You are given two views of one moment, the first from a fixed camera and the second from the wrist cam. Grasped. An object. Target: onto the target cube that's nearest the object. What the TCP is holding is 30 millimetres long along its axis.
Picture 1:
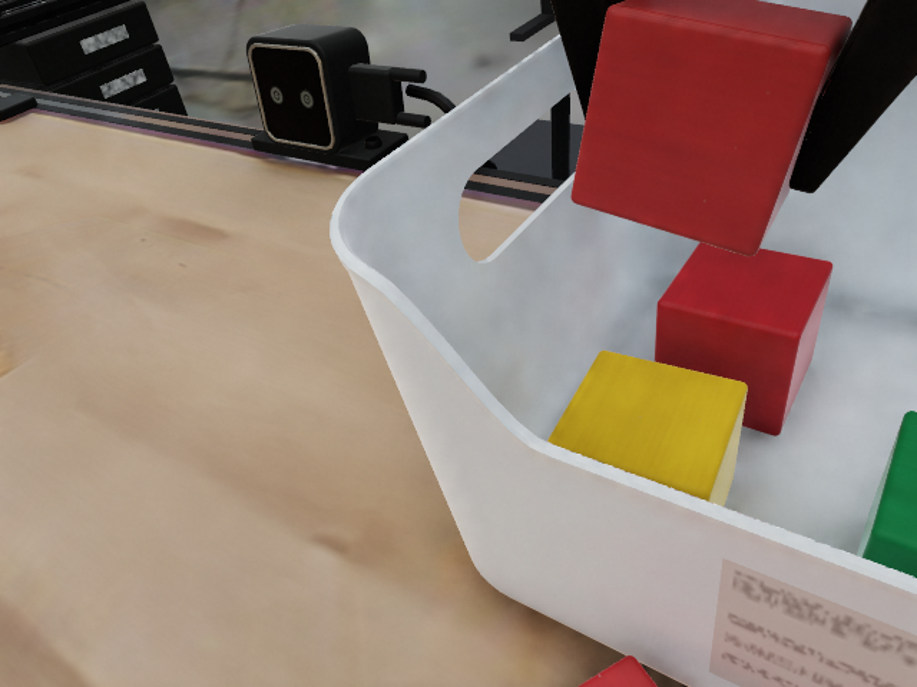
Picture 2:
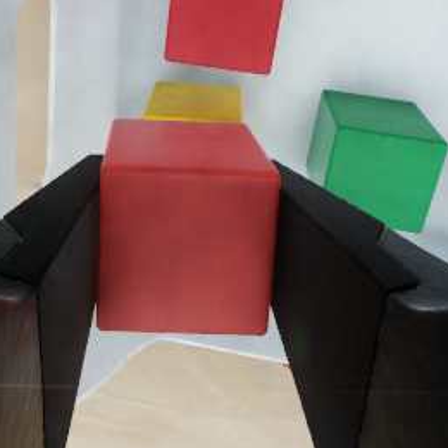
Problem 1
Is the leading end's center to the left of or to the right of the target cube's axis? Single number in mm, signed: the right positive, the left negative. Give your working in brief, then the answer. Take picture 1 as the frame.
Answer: Leading end at (682, 200), target cube at (647, 412)
Gap along the axis ≈ 36.2 mm
Pushed straight on, it lands at (671, 360)
Its miss has a component of 20.0 px to the right
Scale that way ≈ 5.33 px/mm
Offset = 20.0 / 5.33 = 3.8 mm
Answer: 3.8
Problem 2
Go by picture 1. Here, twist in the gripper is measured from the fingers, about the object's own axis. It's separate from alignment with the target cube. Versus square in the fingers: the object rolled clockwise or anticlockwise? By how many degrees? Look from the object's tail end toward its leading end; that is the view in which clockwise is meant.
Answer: Clockwise, 1°
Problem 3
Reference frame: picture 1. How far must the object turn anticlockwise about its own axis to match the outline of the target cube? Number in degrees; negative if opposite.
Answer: 1
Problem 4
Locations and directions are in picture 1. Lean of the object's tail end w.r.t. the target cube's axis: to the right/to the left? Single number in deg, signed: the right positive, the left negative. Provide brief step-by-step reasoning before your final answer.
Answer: Leading end at (682, 200)
30 mm back along its center line: (737, 11)
If it were straight, that would be at (694, 15)
The difference has a component of 43.3 px to the right
At about 7.28 px/mm, that's 43.3 / 7.28 = 5.9 mm
Its tail end leans asin(5.9 / 30) = 11° that way, so its leading end points to the left
Answer: 11
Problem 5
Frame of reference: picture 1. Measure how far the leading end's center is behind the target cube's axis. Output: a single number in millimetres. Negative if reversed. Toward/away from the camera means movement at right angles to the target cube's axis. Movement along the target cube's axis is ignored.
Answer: 15.2
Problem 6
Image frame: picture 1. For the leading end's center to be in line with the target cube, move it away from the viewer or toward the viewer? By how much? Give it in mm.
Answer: Toward, 15.2 mm
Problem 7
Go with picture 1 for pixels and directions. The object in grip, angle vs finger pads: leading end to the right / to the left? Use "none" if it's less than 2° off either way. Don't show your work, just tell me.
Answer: none
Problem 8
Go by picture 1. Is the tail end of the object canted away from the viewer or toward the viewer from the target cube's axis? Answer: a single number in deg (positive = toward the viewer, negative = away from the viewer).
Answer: -7
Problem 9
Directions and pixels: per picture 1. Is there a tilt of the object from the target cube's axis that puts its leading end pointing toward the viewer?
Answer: Yes
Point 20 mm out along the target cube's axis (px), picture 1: (651, 329)
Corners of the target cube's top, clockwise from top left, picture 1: (599, 346), (750, 380), (709, 496), (541, 445)
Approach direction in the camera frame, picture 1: [0.13, 0.77, 0.62]
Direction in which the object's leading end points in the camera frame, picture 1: [-0.09, 0.81, 0.58]
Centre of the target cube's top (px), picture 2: (189, 163)
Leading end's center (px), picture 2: (176, 183)
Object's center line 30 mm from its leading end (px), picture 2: (186, 255)
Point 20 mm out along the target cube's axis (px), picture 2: (182, 202)
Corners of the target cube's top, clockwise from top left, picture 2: (140, 113), (243, 122), (237, 212), (139, 201)
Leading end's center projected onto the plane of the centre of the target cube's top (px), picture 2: (190, 116)
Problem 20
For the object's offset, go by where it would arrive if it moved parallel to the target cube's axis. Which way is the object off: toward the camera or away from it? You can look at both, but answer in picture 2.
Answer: Toward the camera, 15.5 mm.
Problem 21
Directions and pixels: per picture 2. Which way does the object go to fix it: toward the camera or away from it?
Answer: Away from the camera, 15.5 mm.
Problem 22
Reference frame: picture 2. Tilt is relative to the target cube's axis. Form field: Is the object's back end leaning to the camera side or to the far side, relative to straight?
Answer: The back end leans 11° to the camera side.
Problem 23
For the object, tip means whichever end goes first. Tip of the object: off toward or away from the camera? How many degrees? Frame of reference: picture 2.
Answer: Away, 11°
